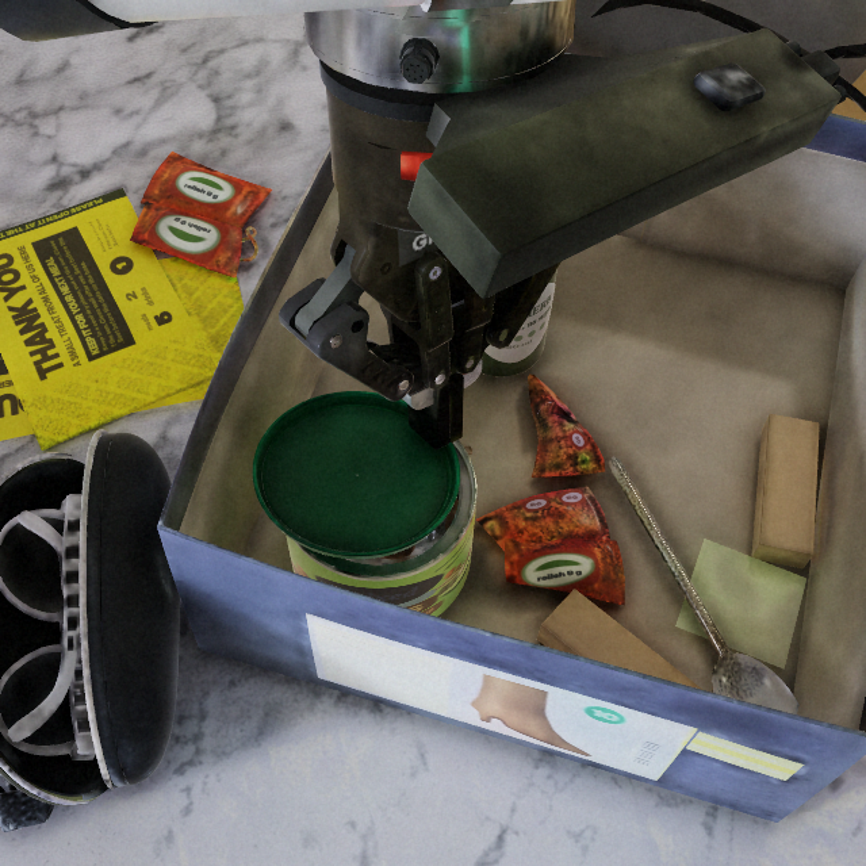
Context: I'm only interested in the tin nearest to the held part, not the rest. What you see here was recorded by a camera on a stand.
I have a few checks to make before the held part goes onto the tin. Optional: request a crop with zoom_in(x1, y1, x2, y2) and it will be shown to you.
zoom_in(220, 340, 630, 750)
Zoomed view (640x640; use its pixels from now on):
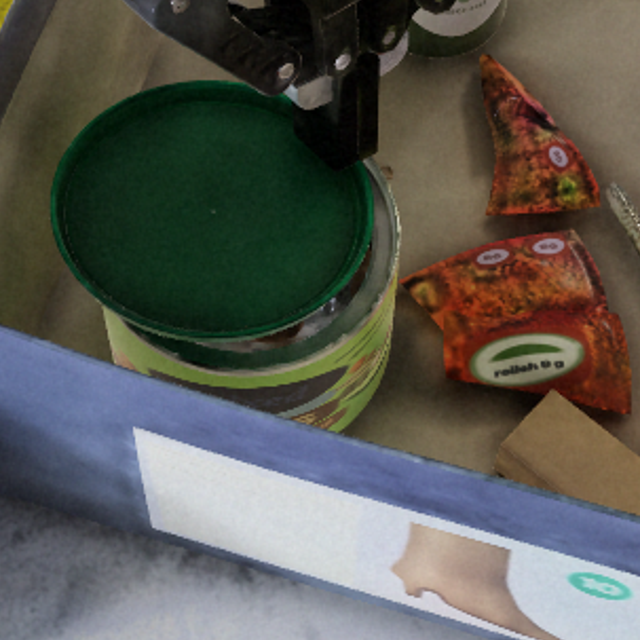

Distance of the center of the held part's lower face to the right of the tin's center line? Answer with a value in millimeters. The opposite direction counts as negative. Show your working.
Lower end at (212, 213), tin at (246, 230)
Gap along the axis ≈ 10.0 mm
Pushed straight on, it lands at (214, 231)
Its miss has a component of 32.0 px to the left
Scale that way ≈ 3.6 px/mm
Offset = 32.0 / 3.6 = 8.9 mm
=> -8.9

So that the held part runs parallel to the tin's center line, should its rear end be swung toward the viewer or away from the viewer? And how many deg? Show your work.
If it were straight, the held part would be seen about 30° from end-on
It's seen about 37° from end-on
Its rear end leans 37 - 30 = 7° away from the viewer, so its lower end points toward the viewer
=> toward, 7°

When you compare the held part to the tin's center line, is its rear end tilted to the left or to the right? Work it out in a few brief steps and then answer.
Lower end at (212, 213)
10 mm back along its center line: (214, 191)
If it were straight, that would be at (211, 195)
The difference has a component of 3.0 px to the right
At about 3.73 px/mm, that's 3.0 / 3.73 = 0.8 mm
Its rear end leans asin(0.8 / 10) = 5° that way, so its lower end points to the left
=> right
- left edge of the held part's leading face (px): (55, 216)
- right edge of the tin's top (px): (401, 220)
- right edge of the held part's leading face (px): (367, 211)
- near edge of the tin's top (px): (256, 373)
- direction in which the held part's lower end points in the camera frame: [-0.09, 0.63, 0.77]
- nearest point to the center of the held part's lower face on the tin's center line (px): (245, 212)
